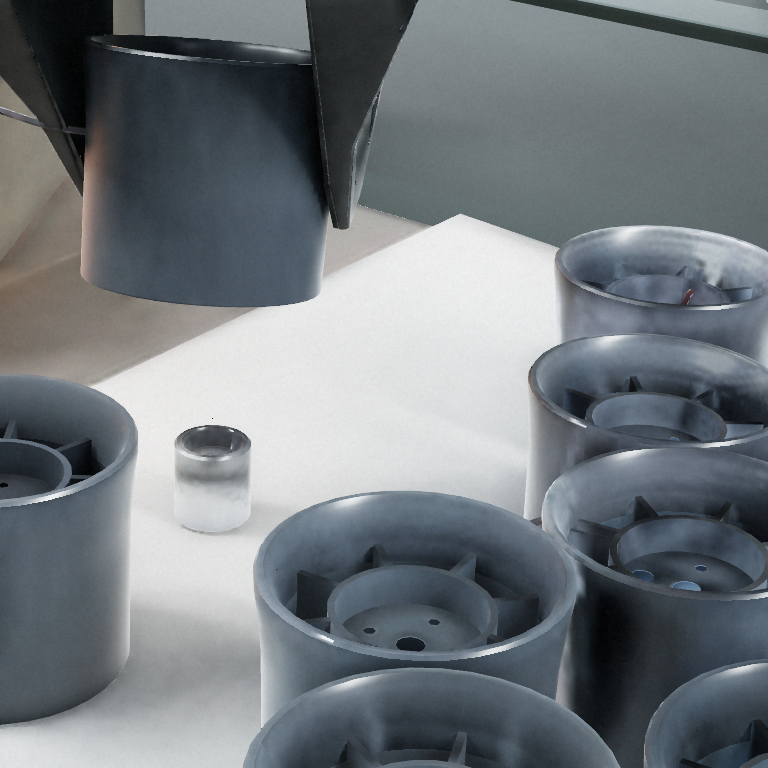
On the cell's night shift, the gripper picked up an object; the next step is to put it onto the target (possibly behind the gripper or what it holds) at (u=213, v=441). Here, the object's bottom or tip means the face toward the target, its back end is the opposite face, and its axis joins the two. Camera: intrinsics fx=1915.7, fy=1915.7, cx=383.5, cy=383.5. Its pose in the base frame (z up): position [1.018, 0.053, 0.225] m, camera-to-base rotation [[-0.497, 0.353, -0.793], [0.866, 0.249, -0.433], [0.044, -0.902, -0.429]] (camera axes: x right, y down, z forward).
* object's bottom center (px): (201, 281)
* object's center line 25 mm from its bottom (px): (209, 167)
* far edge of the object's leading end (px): (200, 259)
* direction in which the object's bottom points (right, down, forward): [-0.09, 0.97, 0.24]
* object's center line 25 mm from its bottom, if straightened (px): (201, 172)
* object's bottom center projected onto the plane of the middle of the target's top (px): (200, 456)
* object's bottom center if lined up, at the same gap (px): (214, 268)
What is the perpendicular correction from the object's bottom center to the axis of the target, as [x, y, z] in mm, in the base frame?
[-7.8, -2.0, 0.0]
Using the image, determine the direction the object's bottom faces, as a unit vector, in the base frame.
[0.20, 0.06, -0.98]
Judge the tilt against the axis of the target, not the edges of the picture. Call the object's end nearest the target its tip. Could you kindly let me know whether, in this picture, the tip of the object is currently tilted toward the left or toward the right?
The tip is tilted toward the left.
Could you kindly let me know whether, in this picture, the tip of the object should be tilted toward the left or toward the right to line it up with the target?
The tip should be tilted toward the right.
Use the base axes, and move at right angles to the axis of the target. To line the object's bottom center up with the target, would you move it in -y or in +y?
-y
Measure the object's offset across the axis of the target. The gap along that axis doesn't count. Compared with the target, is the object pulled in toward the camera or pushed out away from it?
Pulled in
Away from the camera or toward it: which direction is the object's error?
Toward the camera.
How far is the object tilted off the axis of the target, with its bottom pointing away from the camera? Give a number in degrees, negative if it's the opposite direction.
-11
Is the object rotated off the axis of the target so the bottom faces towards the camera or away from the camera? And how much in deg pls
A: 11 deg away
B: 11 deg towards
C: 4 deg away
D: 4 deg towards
B
